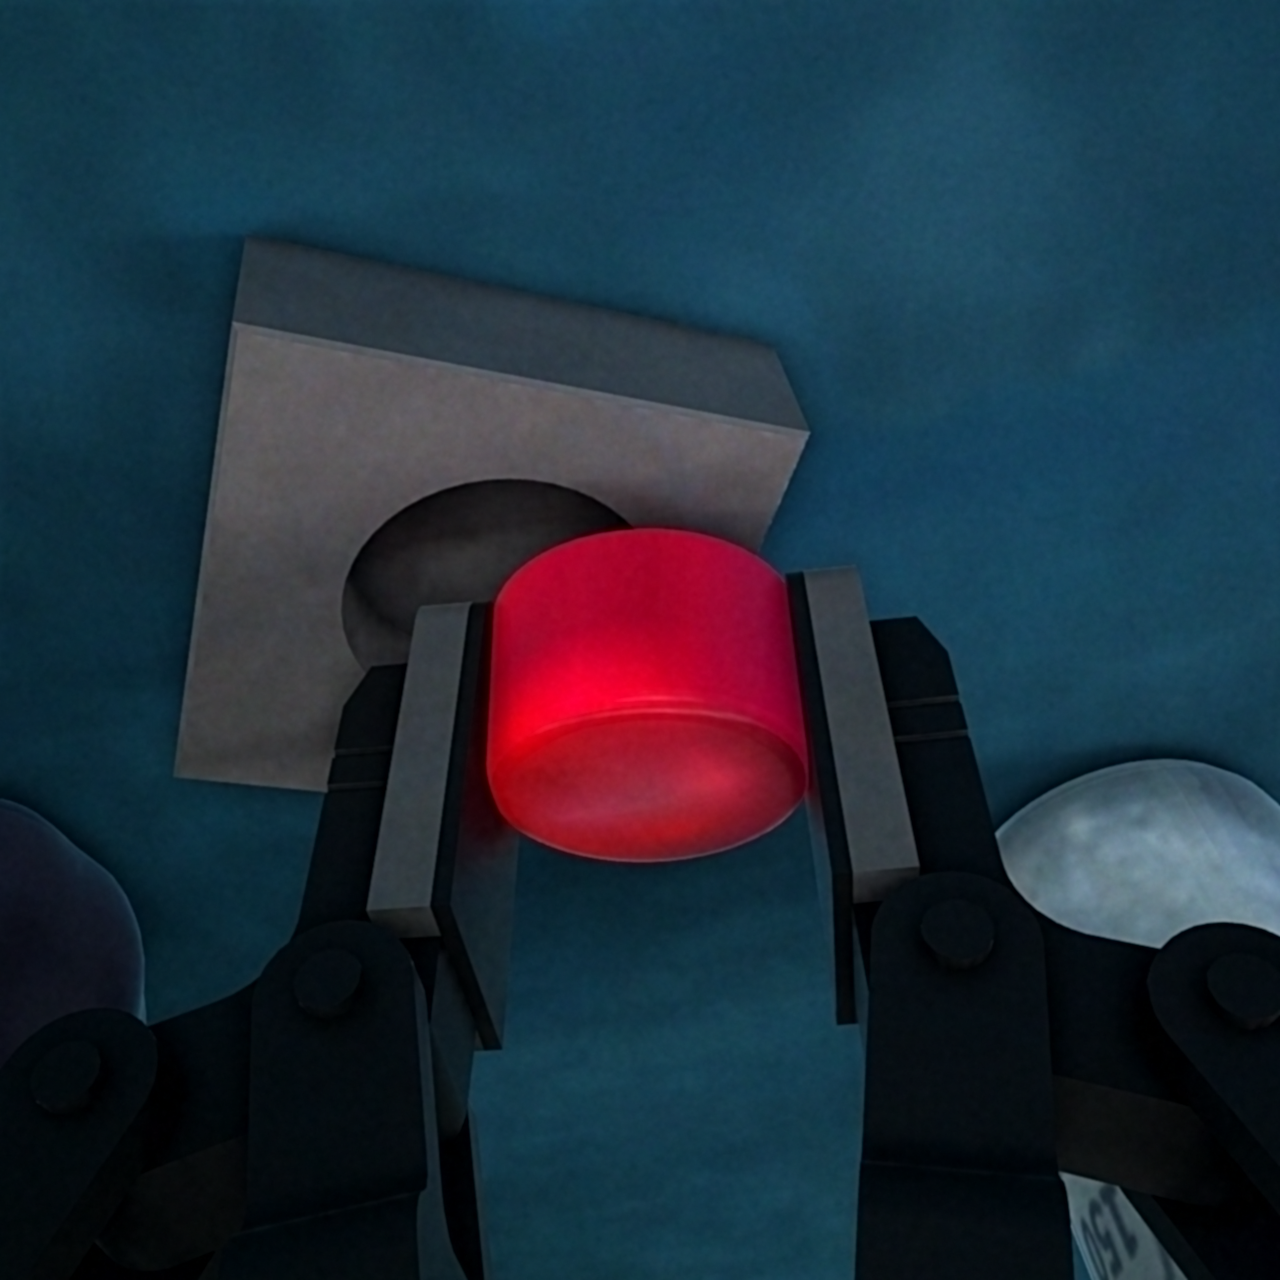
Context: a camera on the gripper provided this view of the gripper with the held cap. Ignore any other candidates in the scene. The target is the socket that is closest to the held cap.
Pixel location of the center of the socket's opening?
[503, 611]
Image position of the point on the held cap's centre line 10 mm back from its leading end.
[646, 711]
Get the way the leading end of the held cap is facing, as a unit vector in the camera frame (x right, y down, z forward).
[-0.02, -0.82, 0.58]
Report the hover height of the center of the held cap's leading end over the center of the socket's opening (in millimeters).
5
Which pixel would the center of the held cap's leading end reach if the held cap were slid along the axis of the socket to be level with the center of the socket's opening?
[637, 597]
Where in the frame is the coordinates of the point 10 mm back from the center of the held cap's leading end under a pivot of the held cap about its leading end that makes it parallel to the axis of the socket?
[659, 694]
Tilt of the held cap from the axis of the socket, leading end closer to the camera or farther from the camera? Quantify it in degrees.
13° closer
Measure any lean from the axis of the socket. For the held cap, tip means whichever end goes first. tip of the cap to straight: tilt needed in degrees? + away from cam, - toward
+13°
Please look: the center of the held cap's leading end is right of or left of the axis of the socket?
Right
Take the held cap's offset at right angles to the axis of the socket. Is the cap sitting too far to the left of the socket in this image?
No
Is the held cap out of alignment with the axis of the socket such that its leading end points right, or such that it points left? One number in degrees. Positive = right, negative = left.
8
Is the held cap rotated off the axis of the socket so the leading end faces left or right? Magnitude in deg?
8° right
